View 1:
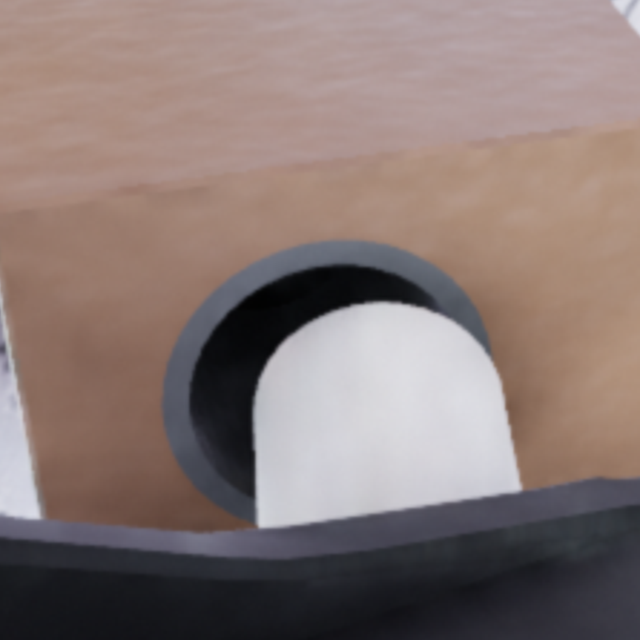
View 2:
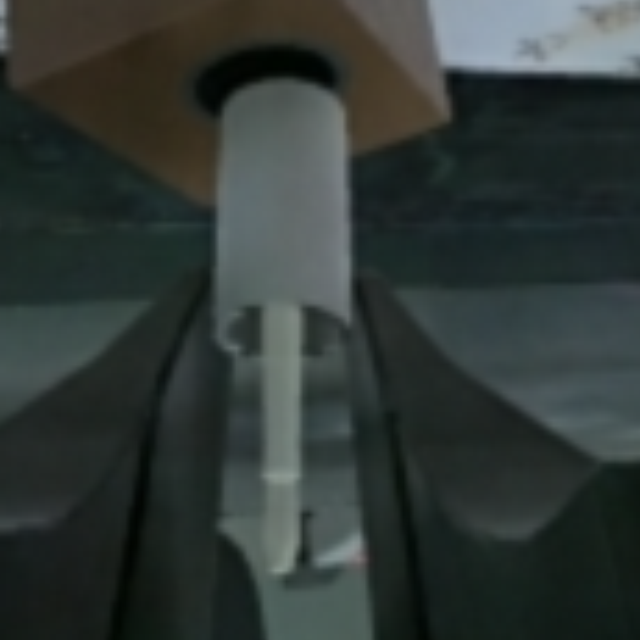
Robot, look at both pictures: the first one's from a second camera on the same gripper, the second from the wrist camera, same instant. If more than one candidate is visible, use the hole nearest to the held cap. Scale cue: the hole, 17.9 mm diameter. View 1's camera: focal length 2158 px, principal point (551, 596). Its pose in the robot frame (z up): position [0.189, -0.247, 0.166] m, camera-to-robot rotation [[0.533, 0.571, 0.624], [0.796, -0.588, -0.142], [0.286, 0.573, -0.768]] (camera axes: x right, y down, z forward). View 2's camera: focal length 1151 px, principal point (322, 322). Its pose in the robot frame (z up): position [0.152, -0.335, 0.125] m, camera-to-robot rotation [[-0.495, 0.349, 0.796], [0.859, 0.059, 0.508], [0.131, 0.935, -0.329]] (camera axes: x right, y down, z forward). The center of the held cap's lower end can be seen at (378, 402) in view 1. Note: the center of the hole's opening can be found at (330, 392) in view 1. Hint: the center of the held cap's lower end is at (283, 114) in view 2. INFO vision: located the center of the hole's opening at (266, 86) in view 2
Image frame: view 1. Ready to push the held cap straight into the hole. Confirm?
Not yet. Tilt the held cap's back end 10 degrees right, pivoting on its leading end. Shift the held cap 3 mm left. Then push it straight in.
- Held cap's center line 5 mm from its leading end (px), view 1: (383, 449)
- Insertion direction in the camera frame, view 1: [-0.29, -0.57, 0.77]
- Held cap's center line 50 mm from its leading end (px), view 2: (281, 500)
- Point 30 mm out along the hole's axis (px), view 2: (296, 311)
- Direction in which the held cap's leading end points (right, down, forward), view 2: [-0.01, -0.90, 0.44]
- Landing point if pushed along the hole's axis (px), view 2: (280, 92)
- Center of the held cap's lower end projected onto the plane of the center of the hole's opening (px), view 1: (367, 377)
